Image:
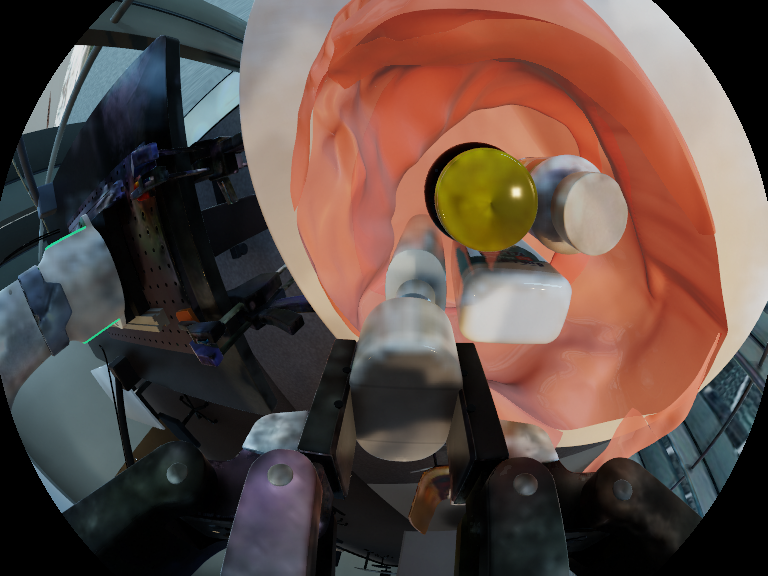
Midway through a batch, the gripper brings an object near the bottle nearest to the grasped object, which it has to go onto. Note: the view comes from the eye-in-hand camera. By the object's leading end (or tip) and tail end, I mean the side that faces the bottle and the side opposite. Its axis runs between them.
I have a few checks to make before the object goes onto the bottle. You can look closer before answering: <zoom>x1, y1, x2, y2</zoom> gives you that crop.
<zoom>320, 240, 540, 460</zoom>
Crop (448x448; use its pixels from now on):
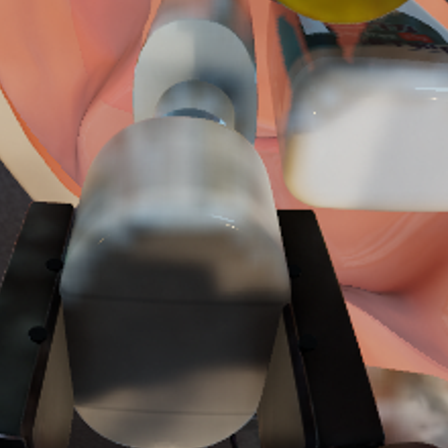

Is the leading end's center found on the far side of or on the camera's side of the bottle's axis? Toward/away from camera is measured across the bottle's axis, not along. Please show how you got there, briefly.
Leading end at x=172, y=254, bottle at x=189, y=148
Gap along the axis ≈ 34.4 mm
Pushed straight on, it lands at x=190, y=141
Its miss has a component of 7.2 px towards the camera
Scale that way ≈ 4.32 px/mm
Offset = 7.2 / 4.32 = 1.7 mm
Answer: Camera's side

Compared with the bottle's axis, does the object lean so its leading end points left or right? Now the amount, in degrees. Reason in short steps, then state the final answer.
Leading end at x=172, y=254
20 mm back along its center line: x=170, y=359
If it were straight, that would be at x=155, y=360
The difference has a component of 14.7 px right
At about 8.36 px/mm, that's 14.7 / 8.36 = 1.8 mm
Its tail end leans asin(1.8 / 20) = 5° that way, so its leading end points left
Answer: Left, 5°

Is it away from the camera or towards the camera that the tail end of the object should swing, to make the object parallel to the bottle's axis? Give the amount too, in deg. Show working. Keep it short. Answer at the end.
If it were straight, the object would be seen about 41° from end-on
It's seen about 40° from end-on
Its tail end leans 41 - 40 = 1° towards the camera, so its leading end points away from the camera
Answer: Away, 1°

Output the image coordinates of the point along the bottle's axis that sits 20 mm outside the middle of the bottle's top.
x=181, y=206

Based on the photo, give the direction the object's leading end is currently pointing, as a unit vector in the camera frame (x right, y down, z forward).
[0.07, -0.40, 0.91]
